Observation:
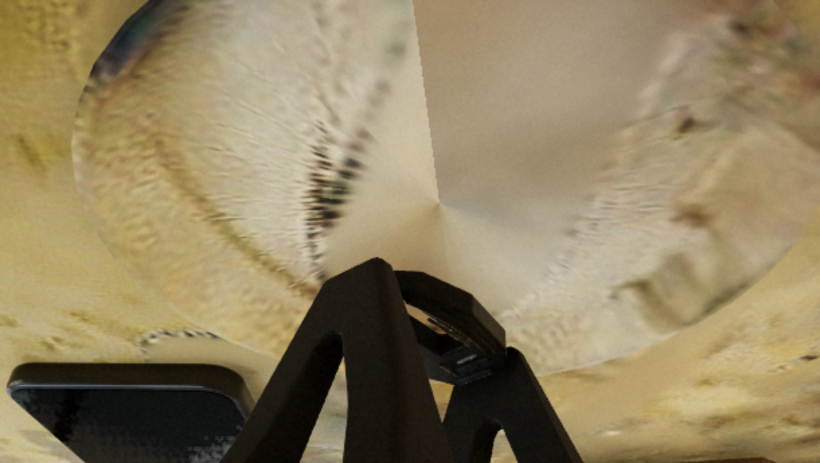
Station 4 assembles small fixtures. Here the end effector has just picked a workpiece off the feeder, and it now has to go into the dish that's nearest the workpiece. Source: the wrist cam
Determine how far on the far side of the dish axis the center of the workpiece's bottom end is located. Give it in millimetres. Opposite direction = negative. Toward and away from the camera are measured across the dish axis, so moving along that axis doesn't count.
+5.5
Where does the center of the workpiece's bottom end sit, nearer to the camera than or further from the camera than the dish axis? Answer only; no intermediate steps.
Further
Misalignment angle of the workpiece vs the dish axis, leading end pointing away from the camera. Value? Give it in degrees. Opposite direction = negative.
0
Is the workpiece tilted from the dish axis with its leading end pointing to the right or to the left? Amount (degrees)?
0°
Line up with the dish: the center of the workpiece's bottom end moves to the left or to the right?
Right
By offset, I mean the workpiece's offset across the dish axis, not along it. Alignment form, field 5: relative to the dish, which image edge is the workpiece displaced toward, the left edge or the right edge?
Left edge
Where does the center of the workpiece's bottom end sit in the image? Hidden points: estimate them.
(422, 319)
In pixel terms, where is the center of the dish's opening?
(443, 229)
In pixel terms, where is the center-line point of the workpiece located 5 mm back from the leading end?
(421, 341)
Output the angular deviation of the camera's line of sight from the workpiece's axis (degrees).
59°
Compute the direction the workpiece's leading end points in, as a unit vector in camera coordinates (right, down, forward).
[0.05, -0.80, 0.59]
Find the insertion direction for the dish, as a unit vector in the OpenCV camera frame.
[0.05, -0.81, 0.59]
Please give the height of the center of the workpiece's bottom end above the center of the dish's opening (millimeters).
18.2 mm
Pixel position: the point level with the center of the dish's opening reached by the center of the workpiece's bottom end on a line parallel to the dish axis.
(424, 245)
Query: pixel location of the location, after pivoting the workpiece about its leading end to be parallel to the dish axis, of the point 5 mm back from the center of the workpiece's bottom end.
(421, 341)
